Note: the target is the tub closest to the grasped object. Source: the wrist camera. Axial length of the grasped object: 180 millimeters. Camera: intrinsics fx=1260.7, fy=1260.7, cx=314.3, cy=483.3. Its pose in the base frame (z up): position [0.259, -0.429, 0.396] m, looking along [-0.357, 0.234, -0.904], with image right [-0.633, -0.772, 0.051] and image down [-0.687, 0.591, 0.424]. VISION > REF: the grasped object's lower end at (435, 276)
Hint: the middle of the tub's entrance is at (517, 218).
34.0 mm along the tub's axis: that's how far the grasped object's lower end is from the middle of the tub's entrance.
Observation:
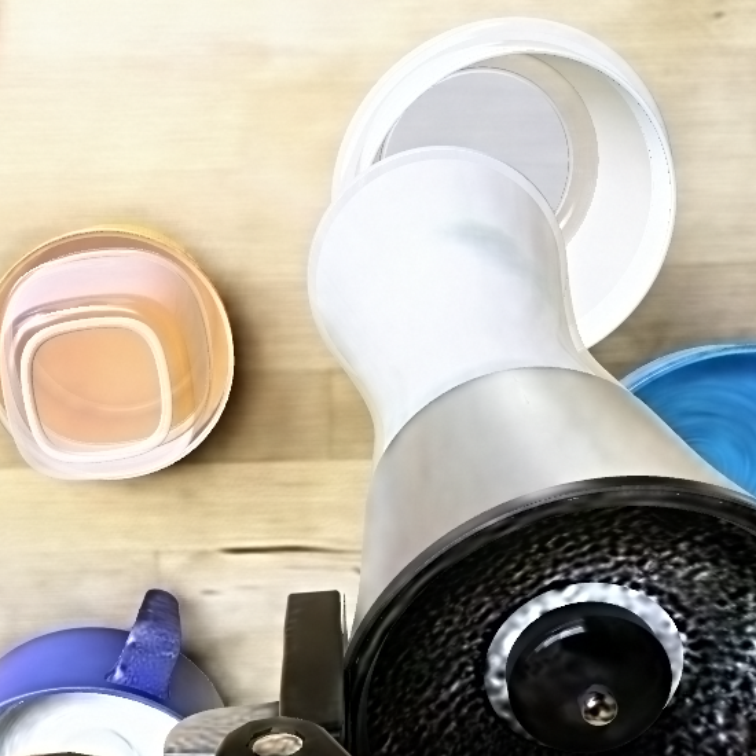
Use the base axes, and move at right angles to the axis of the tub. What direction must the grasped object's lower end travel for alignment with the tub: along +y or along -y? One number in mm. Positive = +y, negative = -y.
-23.8

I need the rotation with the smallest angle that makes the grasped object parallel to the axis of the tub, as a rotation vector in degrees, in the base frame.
[2, -1, 0]

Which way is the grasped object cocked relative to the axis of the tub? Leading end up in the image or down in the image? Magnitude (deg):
1° up

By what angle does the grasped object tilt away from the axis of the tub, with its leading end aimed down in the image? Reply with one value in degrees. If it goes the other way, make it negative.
-1

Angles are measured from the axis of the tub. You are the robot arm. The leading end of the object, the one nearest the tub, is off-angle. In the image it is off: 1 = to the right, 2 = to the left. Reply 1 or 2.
1

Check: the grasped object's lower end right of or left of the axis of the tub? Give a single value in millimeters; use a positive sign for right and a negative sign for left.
-26.2

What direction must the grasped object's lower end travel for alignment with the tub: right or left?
right

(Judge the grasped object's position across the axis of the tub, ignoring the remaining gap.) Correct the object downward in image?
No

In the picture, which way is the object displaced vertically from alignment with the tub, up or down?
Down

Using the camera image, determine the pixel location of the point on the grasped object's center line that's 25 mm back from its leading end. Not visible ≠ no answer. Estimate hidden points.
(447, 308)

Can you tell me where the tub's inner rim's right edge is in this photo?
(673, 216)

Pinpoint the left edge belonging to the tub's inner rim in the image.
(360, 220)

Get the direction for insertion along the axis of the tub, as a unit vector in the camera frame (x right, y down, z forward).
[-0.05, -0.42, 0.90]

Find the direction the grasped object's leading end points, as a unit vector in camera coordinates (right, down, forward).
[-0.02, -0.43, 0.90]

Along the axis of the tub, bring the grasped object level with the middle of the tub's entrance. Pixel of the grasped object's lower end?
(418, 241)
